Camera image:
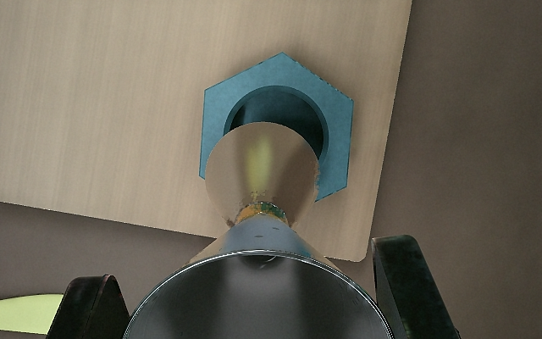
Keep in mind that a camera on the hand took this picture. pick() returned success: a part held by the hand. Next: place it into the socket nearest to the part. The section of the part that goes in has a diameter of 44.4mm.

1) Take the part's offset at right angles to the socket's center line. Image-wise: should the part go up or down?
Up

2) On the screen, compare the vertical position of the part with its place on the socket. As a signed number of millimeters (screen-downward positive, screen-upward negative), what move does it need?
-15.5 mm

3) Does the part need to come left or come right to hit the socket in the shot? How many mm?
Right, 5.0 mm

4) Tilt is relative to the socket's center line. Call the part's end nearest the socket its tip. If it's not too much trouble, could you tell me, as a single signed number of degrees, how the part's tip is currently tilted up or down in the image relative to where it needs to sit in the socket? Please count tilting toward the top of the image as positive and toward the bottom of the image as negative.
+13°

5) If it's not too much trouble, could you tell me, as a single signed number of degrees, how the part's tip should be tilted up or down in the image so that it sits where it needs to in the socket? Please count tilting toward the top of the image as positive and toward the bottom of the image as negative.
-13°
